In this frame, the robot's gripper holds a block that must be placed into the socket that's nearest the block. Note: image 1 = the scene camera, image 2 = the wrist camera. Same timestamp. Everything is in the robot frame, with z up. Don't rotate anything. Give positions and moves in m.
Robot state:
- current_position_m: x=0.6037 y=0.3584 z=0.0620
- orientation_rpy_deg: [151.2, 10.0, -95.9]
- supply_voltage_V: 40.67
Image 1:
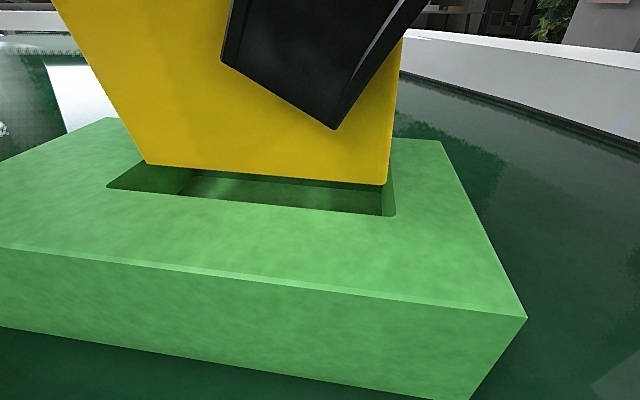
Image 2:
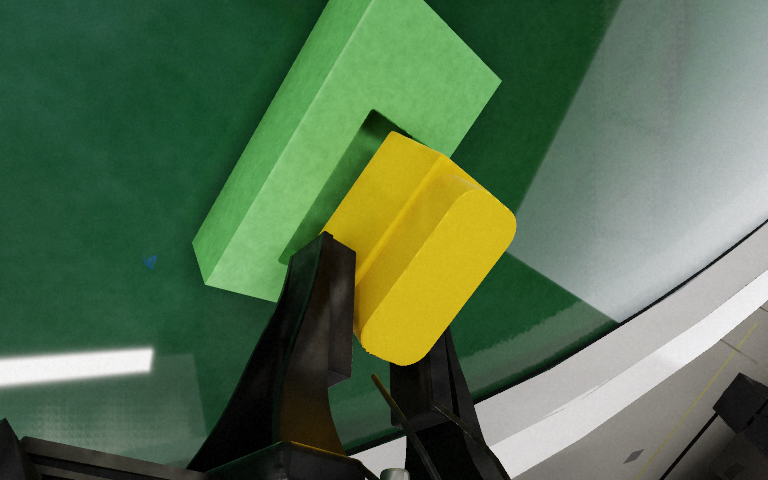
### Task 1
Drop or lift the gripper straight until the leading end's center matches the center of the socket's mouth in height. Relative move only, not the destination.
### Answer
x=0.0000 y=0.0000 z=-0.0044
